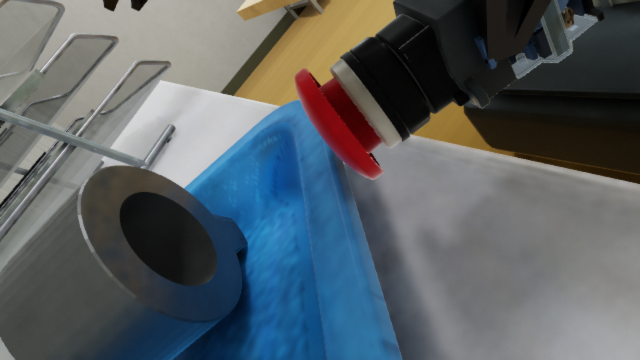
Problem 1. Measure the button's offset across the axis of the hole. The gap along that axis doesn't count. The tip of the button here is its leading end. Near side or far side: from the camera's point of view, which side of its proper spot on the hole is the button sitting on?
Near side
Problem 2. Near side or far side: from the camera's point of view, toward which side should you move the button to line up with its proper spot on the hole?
Far side
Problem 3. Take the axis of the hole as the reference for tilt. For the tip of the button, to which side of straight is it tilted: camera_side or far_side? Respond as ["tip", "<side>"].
["tip", "camera_side"]
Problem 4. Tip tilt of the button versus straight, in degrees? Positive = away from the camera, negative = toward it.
-3.2°
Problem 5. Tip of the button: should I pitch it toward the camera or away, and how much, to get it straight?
Away, 3.2°
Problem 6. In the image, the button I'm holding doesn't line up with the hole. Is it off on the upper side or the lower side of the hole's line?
lower
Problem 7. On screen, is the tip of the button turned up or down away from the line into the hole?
up
